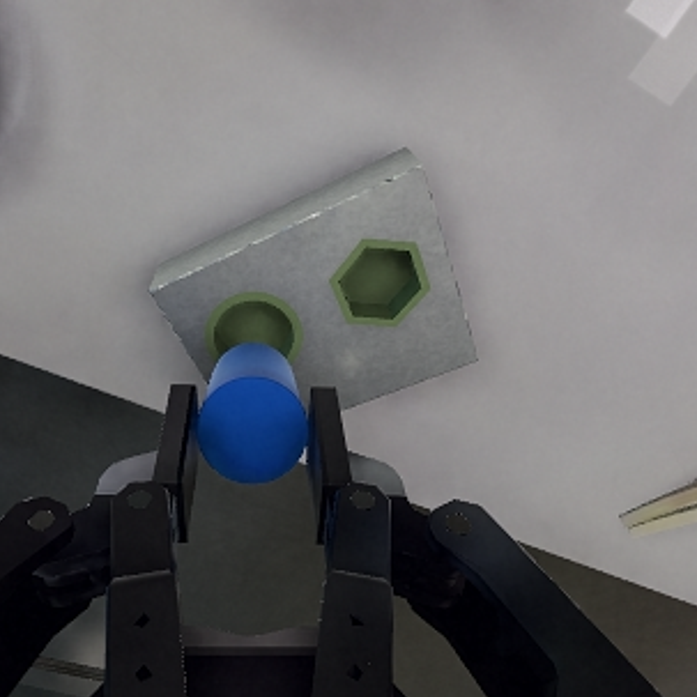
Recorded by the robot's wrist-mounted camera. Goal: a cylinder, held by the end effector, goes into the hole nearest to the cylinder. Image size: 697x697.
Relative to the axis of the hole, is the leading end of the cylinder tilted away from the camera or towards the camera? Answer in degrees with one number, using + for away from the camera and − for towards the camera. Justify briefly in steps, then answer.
Leading end at [252, 383]
50 mm back along its center line: [251, 422]
If it were straight, that would be at [250, 476]
The difference has a component of 47.2 px towards the camera
At about 2.72 px/mm, that's 47.2 / 2.72 = 17.4 mm
Its tail end leans asin(17.4 / 50) = 20° that way, so its leading end points away from the camera
Final answer: 20

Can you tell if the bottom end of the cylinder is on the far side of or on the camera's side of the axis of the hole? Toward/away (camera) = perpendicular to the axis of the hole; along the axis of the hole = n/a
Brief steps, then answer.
Leading end at [252, 383], hole at [253, 337]
Gap along the axis ≈ 17.0 mm
Pushed straight in, it lands at [253, 359]
Its miss has a component of 21.2 px away from the camera
Scale that way ≈ 2.31 px/mm
Offset = 21.2 / 2.31 = 9.2 mm
Final answer: far side
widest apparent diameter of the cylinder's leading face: 82 px
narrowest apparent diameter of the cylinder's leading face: 79 px
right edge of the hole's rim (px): [293, 339]
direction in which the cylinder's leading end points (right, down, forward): [-0.02, -0.27, 0.96]
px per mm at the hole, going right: 2.7
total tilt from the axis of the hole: 20 deg
